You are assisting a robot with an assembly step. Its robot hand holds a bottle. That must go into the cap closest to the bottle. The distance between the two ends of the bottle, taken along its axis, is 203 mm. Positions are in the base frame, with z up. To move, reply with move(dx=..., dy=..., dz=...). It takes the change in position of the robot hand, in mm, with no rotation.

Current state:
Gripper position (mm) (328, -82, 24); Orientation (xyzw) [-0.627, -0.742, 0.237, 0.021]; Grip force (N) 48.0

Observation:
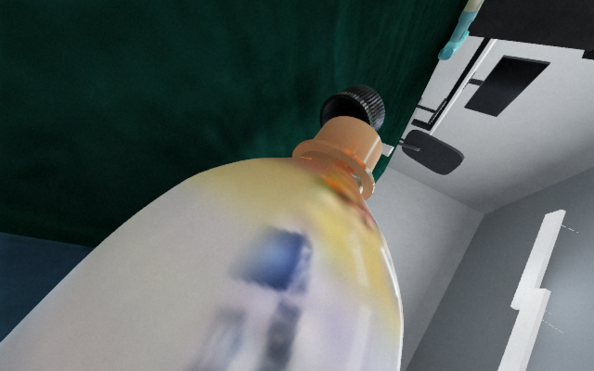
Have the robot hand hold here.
move(dx=0, dy=0, dz=0)
